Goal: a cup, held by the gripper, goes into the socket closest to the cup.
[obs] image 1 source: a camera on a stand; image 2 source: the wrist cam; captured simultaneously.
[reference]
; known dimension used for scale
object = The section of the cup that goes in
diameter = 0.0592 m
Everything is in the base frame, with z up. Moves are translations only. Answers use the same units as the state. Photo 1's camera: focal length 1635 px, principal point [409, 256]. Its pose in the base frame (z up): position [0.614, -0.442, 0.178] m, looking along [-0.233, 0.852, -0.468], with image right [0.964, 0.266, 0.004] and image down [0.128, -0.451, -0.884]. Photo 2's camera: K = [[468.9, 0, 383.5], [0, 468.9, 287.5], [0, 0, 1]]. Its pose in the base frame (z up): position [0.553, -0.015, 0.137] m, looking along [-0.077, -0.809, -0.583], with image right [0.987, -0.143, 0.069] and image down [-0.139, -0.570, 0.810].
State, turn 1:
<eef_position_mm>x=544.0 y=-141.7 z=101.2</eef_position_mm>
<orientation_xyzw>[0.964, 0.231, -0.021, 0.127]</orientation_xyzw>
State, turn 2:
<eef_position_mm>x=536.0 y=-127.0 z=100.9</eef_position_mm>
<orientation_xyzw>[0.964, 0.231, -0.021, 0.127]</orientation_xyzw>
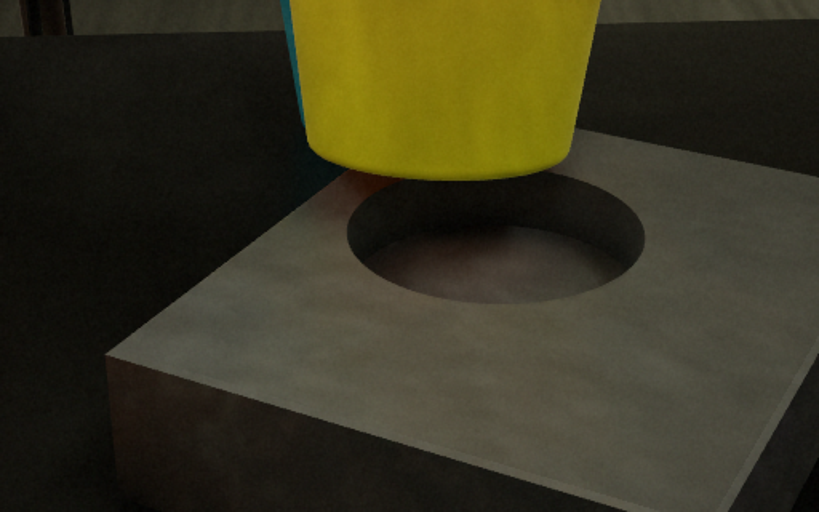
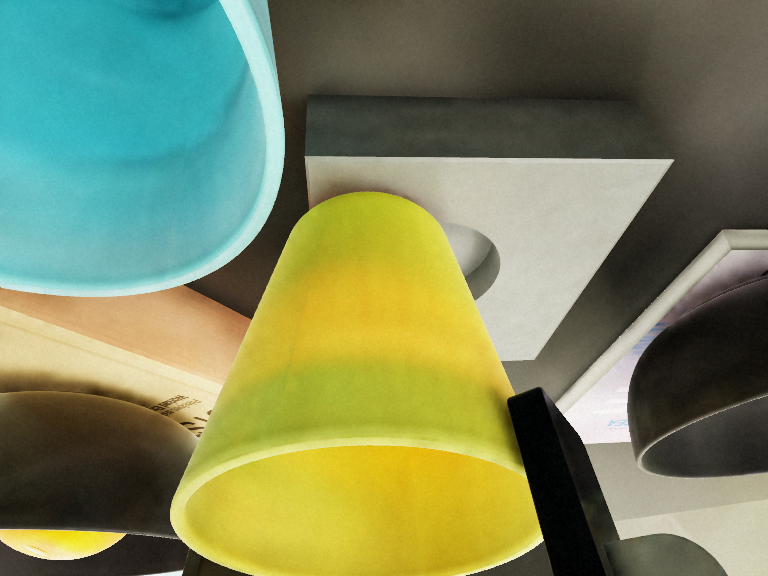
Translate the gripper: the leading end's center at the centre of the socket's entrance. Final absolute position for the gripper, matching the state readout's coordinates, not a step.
x=553.4 y=-148.6 z=95.0
